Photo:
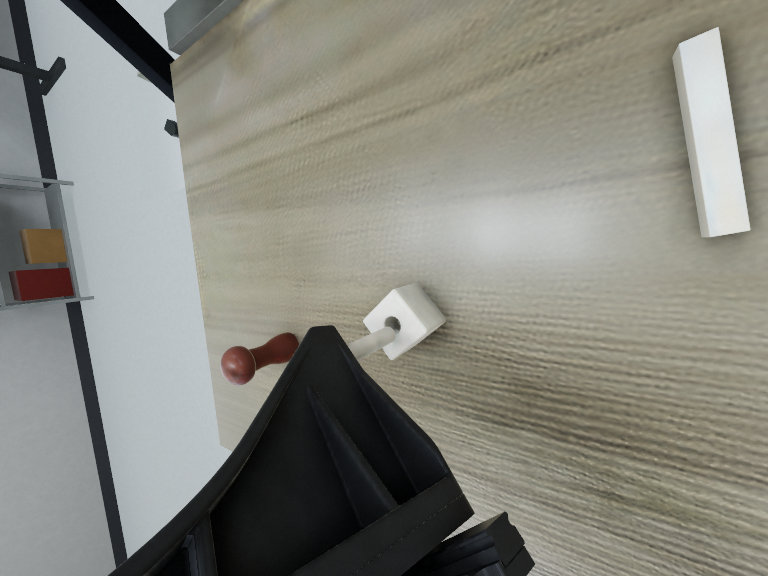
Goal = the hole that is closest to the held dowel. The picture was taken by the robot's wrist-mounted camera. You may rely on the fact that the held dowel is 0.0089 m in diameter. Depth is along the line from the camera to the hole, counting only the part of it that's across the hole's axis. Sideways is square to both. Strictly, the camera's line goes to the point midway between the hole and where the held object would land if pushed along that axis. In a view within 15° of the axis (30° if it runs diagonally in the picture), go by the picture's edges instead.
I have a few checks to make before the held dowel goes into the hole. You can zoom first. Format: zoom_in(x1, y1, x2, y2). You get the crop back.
zoom_in(330, 290, 430, 390)
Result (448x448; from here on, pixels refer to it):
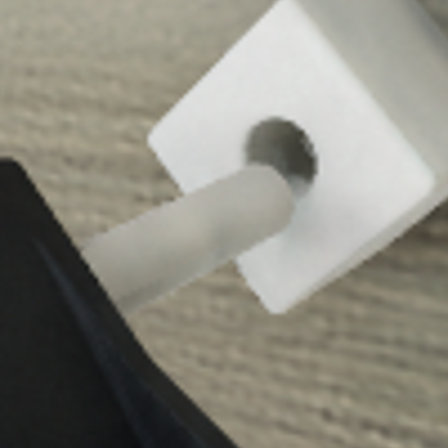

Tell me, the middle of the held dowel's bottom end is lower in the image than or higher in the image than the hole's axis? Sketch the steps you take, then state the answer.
Leading end at (265, 198), hole at (277, 159)
Gap along the axis ≈ 2.6 mm
Pushed straight in, it lands at (276, 192)
Its miss has a component of 29.2 px down in the image
Scale that way ≈ 8.31 px/mm
Offset = 29.2 / 8.31 = 3.5 mm
Answer: lower

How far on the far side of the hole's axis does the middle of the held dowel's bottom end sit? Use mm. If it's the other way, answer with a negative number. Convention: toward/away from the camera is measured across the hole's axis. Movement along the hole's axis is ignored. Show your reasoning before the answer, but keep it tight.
Leading end at (265, 198), hole at (277, 159)
Gap along the axis ≈ 2.6 mm
Pushed straight in, it lands at (276, 192)
Its miss has a component of 15.0 px farther from the camera
Scale that way ≈ 6.77 px/mm
Offset = 15.0 / 6.77 = 2.2 mm
Answer: 2.2

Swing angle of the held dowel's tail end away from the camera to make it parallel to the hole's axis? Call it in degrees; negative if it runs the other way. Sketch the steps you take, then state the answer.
Leading end at (265, 198)
20 mm back along its center line: (156, 253)
If it were straight, that would be at (168, 246)
The difference has a component of 14.5 px farther from the camera
At about 7.09 px/mm, that's 14.5 / 7.09 = 2.0 mm
Its tail end leans asin(2.0 / 20) = 6° that way, so its leading end points closer to the camera
Answer: -6

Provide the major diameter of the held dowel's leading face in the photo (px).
75 px

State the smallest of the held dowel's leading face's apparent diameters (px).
55 px

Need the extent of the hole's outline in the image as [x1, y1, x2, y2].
[242, 118, 314, 201]

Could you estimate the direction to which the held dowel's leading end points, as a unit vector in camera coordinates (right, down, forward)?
[0.61, -0.18, 0.77]

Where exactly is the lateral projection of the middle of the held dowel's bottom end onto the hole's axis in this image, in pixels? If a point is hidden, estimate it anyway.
(266, 165)
